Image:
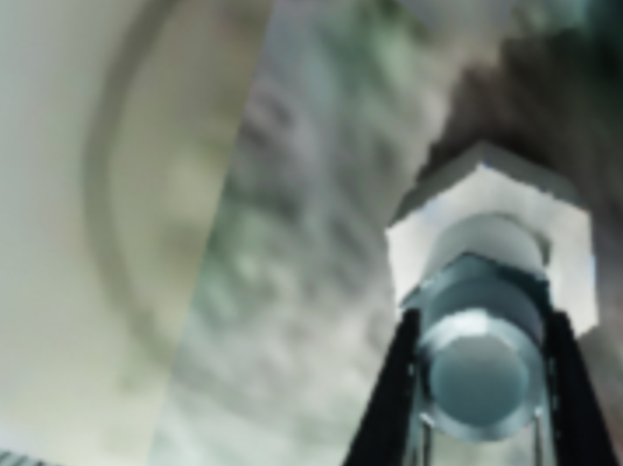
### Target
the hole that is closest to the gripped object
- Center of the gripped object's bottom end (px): (483, 272)
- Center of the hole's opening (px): (493, 277)
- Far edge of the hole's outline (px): (496, 342)
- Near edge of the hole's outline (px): (491, 211)
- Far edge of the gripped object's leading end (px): (486, 329)
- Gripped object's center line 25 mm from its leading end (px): (482, 307)
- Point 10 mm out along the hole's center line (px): (494, 291)
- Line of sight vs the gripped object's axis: 18 degrees
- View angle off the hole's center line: 19 degrees

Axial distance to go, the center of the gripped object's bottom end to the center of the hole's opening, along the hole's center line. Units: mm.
Can't tell exactly from this far: about 0 to 11 mm. A closer look would help.
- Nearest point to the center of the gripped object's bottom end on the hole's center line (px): (493, 278)
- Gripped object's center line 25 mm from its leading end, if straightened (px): (484, 308)
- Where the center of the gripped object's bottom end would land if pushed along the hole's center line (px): (483, 271)

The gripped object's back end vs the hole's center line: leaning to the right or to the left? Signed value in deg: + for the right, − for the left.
-1

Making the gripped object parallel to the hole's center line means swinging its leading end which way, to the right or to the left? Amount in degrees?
Left, 1 degree

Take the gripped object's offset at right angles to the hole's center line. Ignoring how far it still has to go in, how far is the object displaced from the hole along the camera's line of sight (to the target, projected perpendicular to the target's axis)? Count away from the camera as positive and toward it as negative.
-1.8 mm

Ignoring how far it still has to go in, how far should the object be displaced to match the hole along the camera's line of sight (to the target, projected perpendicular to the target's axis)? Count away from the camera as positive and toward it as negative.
+1.8 mm

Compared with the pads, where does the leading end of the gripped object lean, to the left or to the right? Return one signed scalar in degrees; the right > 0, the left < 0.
0

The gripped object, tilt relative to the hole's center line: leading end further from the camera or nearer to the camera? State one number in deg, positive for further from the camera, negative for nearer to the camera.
1
